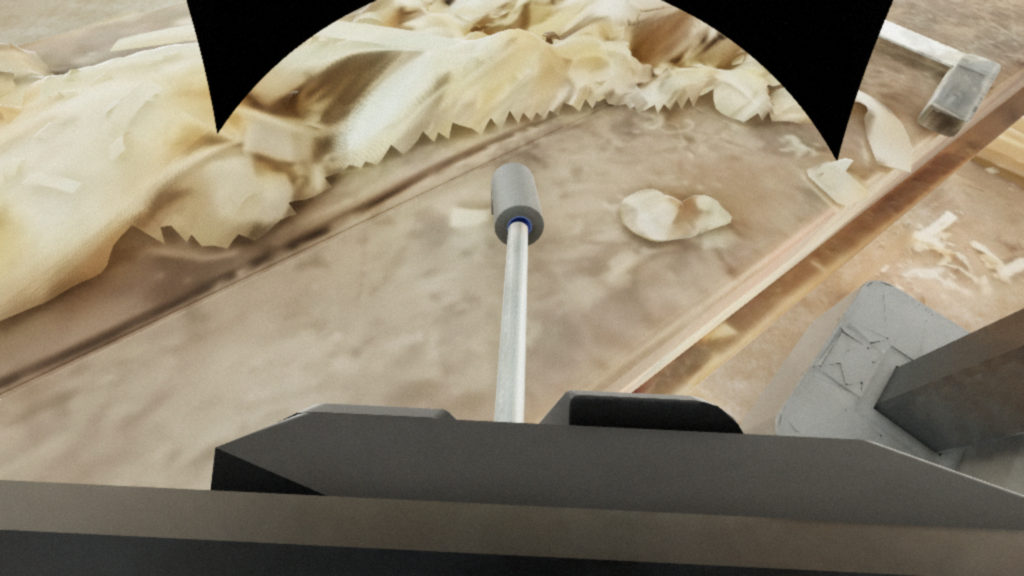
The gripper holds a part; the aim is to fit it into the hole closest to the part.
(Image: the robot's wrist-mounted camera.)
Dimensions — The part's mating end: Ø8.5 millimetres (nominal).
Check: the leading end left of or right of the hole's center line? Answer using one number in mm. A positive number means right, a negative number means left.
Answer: -0.6

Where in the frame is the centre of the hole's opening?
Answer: (519, 227)

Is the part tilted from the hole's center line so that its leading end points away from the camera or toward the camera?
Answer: toward

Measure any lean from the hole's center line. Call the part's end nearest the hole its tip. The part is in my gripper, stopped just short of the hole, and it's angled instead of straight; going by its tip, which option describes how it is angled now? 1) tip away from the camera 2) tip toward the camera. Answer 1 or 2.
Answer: 2

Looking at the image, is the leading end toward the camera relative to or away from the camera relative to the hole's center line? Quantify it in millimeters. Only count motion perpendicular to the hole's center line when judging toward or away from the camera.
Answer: toward, 0.5 mm

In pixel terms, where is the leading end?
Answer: (518, 228)

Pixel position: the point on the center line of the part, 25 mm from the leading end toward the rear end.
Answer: (516, 266)

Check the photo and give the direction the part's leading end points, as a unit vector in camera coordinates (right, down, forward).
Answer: [0.04, -0.68, 0.73]

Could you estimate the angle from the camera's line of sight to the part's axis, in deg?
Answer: 35°

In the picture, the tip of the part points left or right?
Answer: right

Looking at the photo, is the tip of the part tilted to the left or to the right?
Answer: To the right.

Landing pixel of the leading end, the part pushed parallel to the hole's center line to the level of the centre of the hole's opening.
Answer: (517, 226)

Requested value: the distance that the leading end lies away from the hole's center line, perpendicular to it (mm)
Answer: 0.8 mm
